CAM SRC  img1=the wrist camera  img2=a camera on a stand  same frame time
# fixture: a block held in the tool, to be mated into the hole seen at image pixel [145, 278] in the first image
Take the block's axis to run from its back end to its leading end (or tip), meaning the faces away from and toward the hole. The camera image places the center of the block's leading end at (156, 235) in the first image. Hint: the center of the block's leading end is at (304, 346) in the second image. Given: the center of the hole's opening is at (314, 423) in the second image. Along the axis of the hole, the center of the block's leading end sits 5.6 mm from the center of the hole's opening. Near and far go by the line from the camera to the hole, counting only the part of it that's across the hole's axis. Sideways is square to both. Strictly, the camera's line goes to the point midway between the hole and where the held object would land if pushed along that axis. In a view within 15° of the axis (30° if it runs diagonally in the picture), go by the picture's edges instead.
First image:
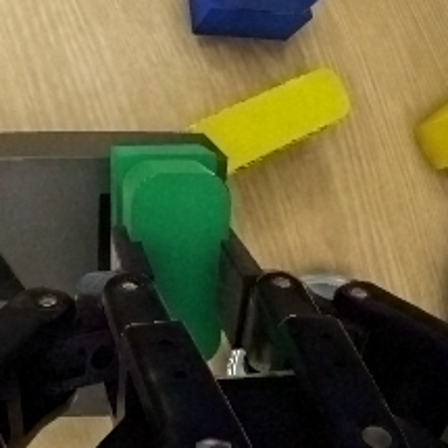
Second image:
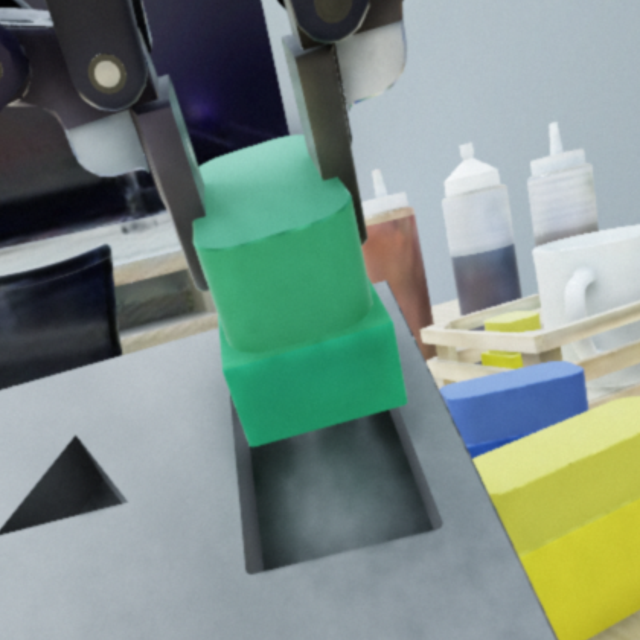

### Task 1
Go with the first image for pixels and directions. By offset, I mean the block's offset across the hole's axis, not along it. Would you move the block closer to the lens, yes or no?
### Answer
No
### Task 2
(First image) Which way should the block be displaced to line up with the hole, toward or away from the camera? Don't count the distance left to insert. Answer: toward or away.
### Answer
away
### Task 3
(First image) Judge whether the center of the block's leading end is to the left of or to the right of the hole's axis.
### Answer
Right
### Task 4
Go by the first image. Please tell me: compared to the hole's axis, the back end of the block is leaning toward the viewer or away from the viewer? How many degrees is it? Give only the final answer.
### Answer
Toward, 5°
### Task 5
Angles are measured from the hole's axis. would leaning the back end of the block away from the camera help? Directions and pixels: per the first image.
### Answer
yes
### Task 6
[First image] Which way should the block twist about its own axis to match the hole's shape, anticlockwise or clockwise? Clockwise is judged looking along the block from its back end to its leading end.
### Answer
Clockwise
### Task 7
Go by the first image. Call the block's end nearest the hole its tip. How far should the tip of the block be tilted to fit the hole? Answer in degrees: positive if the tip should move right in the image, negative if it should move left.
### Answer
+2°
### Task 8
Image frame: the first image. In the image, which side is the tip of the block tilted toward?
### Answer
Left
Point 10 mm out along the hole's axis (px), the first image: (148, 292)
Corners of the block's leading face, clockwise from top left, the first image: (110, 145), (203, 144), (195, 315), (111, 319)
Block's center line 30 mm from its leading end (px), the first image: (173, 266)
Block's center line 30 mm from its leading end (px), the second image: (270, 224)
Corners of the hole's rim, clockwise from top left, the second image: (226, 353), (362, 315), (445, 528), (246, 575)
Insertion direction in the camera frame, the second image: [0.27, 0.73, 0.62]
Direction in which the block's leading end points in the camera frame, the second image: [0.27, 0.79, 0.54]
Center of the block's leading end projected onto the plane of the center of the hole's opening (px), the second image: (309, 364)
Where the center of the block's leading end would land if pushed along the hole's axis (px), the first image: (154, 229)
